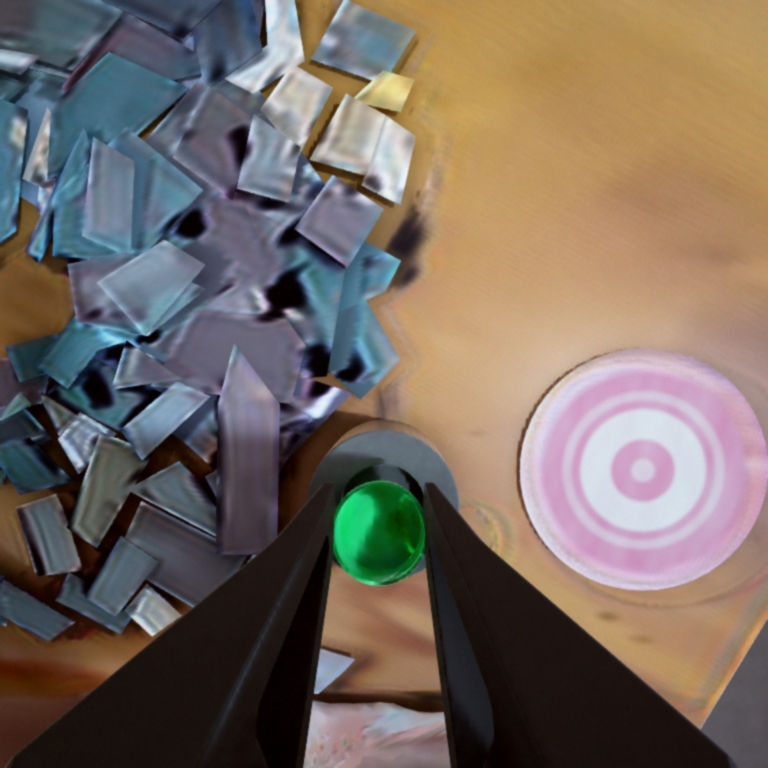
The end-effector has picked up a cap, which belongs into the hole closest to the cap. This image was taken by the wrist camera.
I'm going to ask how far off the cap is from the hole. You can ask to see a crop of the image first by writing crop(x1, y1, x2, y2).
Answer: crop(290, 420, 460, 590)
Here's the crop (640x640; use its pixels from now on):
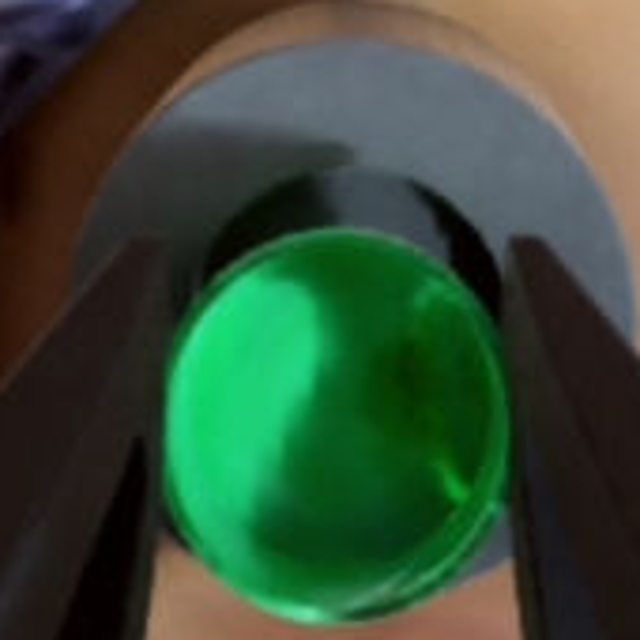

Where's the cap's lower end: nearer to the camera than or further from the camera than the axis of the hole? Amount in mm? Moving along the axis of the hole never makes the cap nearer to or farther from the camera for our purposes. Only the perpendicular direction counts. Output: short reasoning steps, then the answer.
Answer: Leading end at [340, 398], hole at [349, 325]
Gap along the axis ≈ 10.7 mm
Pushed straight in, it lands at [344, 350]
Its miss has a component of 24.7 px further from the camera
Scale that way ≈ 10.11 px/mm
Offset = 24.7 / 10.11 = 2.4 mm
Answer: Further, 2.4 mm

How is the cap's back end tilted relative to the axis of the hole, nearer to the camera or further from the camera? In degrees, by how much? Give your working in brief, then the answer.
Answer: If it were straight, the cap would be seen about 24° from end-on
It's seen about 9° from end-on
Its back end leans 24 - 9 = 15° nearer to the camera, so its leading end points further from the camera
Answer: Nearer, 15°
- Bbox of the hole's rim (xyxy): [191, 167, 508, 482]
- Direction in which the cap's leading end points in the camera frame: [0.02, 0.23, 0.97]
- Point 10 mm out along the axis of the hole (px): [346, 368]
